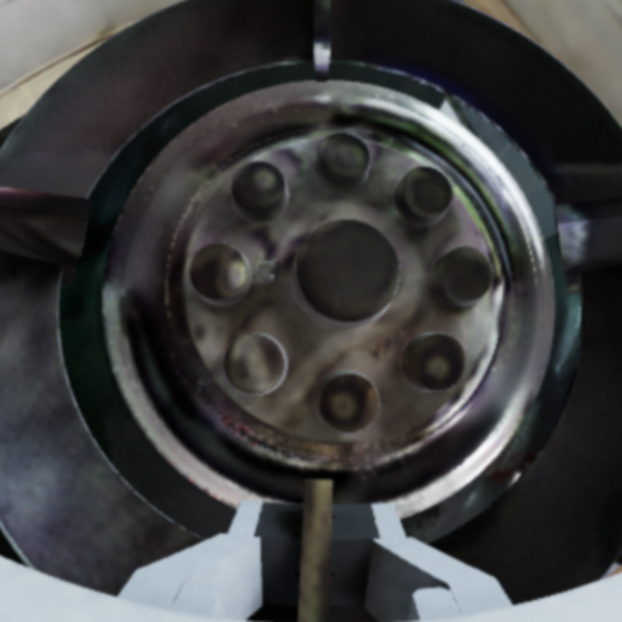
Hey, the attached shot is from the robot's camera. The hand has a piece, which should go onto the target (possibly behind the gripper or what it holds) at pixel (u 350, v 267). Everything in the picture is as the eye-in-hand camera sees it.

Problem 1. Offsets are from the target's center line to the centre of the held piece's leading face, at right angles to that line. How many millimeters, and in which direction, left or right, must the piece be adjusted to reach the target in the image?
12.3 mm, right
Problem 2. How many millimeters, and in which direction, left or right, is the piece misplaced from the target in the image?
12.3 mm, left
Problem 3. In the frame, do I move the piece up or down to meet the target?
up
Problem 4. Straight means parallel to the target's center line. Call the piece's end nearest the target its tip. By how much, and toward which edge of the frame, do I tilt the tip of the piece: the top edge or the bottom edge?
8° toward the top edge
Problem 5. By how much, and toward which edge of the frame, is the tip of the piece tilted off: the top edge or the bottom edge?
8° toward the bottom edge
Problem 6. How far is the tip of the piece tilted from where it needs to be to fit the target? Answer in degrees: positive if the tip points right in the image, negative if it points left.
+3°
